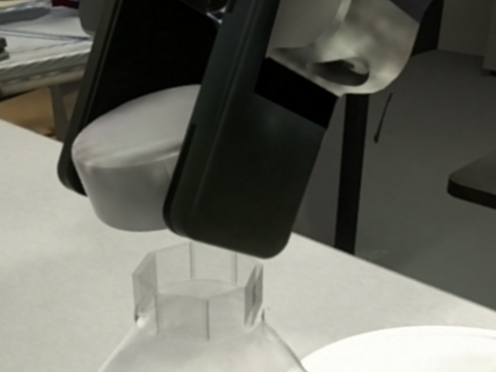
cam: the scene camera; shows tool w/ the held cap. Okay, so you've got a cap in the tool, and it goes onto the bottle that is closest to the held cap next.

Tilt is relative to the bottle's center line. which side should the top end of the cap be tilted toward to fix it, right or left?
right

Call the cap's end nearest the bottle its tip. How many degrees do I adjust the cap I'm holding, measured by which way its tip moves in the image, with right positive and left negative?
-14.0°

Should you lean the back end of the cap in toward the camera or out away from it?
away

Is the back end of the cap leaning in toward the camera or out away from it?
toward
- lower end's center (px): (178, 186)

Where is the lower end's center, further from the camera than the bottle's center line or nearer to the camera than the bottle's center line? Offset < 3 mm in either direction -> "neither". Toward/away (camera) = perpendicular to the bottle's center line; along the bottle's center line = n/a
neither

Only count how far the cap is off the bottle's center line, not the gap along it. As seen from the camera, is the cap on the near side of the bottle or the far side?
near
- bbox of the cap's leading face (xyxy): [95, 145, 263, 235]

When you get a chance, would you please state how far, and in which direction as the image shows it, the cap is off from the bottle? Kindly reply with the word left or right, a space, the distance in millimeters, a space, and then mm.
left 3.0 mm

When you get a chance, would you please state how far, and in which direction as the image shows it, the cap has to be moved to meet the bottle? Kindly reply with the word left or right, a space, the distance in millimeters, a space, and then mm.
right 3.0 mm
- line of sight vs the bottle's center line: 62.0°
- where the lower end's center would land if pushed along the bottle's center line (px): (182, 274)
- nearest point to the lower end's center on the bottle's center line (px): (195, 182)
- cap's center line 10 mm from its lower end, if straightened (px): (175, 128)
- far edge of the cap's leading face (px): (176, 151)
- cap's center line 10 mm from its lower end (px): (160, 132)
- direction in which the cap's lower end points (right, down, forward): [0.24, 0.77, 0.59]
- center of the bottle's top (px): (198, 269)
